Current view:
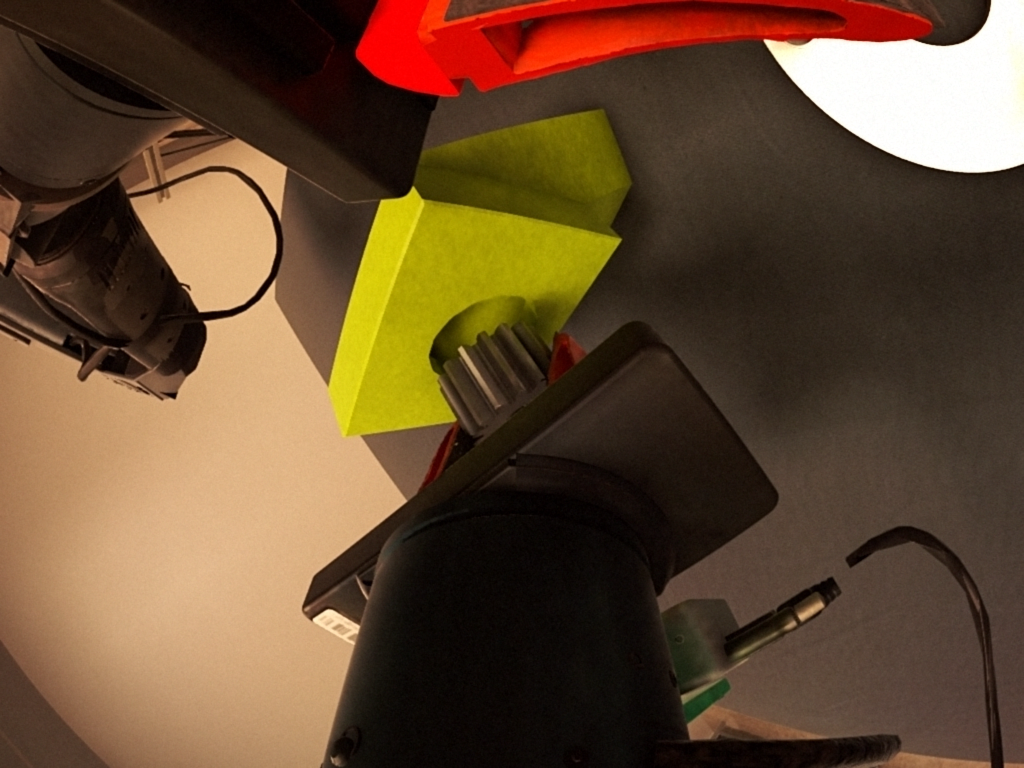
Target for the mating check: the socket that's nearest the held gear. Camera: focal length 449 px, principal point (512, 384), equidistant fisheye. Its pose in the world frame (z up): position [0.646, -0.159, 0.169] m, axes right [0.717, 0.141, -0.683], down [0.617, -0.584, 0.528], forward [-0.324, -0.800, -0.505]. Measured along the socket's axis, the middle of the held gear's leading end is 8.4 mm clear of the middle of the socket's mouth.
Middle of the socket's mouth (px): (485, 340)
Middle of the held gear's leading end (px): (487, 359)
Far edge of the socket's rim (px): (500, 367)
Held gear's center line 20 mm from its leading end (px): (514, 401)
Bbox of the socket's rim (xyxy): [428, 295, 537, 379]
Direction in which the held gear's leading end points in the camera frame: [-0.52, -0.77, 0.37]
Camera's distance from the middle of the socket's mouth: 17.4 cm
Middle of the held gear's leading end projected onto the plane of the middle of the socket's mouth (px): (478, 343)
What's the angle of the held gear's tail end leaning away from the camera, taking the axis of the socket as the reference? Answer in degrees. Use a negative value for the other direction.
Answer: 6.7
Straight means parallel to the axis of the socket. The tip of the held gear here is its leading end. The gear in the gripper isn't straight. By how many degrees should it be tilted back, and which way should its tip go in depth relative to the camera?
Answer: 6.7°, tip away from the camera
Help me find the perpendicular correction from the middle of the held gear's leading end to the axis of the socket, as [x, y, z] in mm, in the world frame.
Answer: [1.0, 0.6, -2.8]
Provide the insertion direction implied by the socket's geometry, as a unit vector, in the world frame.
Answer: [-0.95, 0.00, -0.33]
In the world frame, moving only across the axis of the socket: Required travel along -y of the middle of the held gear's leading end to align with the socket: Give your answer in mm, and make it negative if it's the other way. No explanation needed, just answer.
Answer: -1
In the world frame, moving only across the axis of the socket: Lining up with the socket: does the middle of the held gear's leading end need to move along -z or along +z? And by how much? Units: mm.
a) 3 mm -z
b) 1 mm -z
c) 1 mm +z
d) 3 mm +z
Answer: a
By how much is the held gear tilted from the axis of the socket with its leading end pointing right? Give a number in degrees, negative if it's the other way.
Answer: -2.6
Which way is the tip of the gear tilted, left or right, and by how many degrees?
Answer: Left, 2.6 degrees
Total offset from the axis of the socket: 3 mm
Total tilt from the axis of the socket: 7.2 degrees
